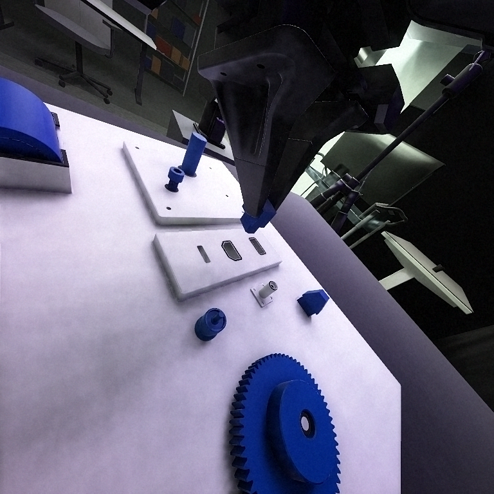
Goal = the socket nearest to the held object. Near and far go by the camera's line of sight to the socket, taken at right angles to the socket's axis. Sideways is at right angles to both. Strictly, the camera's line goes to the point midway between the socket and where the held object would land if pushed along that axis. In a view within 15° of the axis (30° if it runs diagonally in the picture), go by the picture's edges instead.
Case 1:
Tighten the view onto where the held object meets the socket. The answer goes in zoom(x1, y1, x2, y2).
zoom(160, 190, 260, 290)
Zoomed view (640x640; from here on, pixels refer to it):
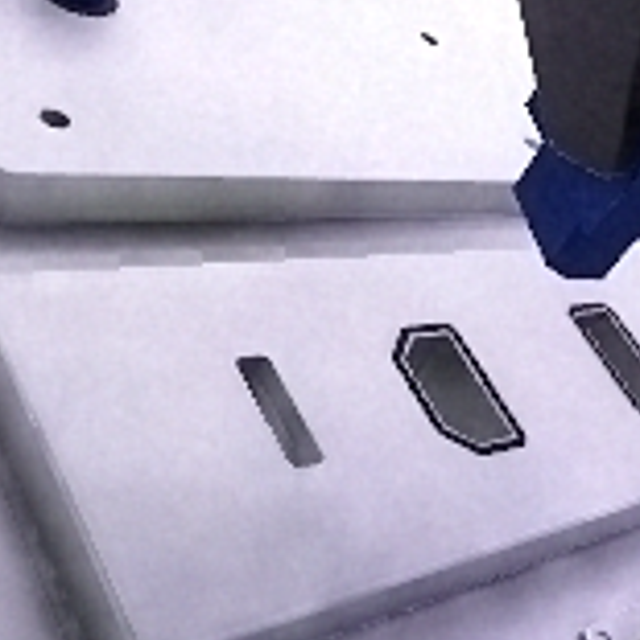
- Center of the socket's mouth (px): (453, 387)
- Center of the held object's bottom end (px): (554, 228)
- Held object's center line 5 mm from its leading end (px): (574, 201)
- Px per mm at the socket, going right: 7.3
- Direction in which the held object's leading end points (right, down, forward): [-0.48, 0.56, 0.68]
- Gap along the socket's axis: 27.0 mm
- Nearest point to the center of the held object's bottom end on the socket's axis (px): (556, 252)
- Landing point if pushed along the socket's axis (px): (454, 362)

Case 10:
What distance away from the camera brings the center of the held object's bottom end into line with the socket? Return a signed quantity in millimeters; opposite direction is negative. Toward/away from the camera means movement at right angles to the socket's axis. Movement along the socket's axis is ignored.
-4.7

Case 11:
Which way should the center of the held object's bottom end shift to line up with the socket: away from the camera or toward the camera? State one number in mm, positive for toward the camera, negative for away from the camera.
4.7

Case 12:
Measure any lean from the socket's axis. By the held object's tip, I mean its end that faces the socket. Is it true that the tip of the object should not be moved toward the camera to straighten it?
No

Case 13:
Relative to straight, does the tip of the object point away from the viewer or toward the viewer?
away
